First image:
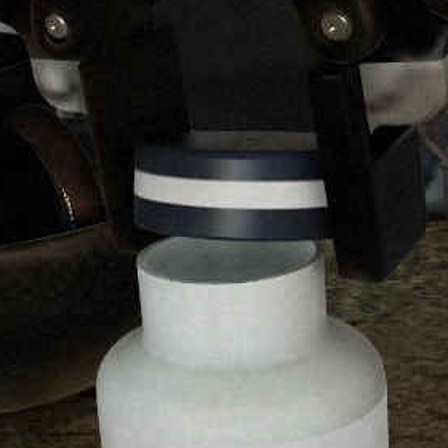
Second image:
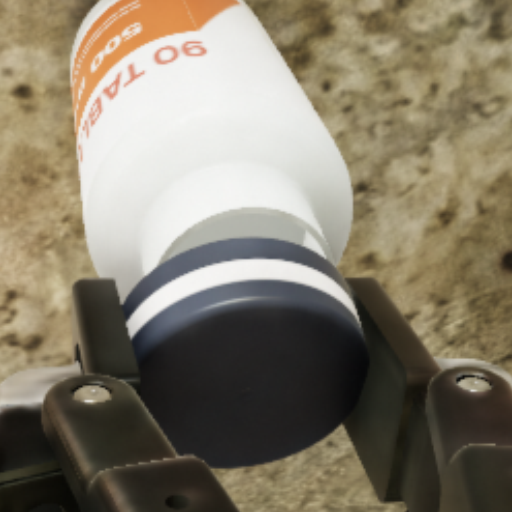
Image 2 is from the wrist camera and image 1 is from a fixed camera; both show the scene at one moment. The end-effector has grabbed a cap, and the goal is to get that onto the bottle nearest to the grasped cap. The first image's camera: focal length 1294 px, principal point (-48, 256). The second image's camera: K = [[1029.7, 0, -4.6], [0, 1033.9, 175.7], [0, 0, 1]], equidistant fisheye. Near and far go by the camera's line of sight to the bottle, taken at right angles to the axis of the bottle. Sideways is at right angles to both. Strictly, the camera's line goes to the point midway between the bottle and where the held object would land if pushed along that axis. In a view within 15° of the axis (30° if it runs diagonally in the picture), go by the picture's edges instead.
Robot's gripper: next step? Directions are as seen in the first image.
Swing the cap's rear end 5° left and 8° towards the camera, pivoting on its leading end. Shift the cap 3.8 mm left and 2.8 mm towards the camera. Then guide it straight on.
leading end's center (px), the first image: (249, 223)
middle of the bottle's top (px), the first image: (228, 253)
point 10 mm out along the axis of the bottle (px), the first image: (224, 197)
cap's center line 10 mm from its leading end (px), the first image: (250, 165)
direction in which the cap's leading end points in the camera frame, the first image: [0.01, 0.98, 0.18]
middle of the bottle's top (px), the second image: (243, 291)
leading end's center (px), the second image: (234, 328)
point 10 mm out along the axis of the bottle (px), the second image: (254, 326)
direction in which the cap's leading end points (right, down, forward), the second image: [0.03, -0.60, 0.80]
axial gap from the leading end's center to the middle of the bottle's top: 4.2 mm
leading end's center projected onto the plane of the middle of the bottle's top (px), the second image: (230, 313)
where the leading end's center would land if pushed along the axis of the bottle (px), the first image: (250, 246)
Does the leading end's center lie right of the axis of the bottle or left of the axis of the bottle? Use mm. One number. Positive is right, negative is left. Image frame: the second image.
-3.2
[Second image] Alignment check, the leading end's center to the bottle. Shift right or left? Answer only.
right
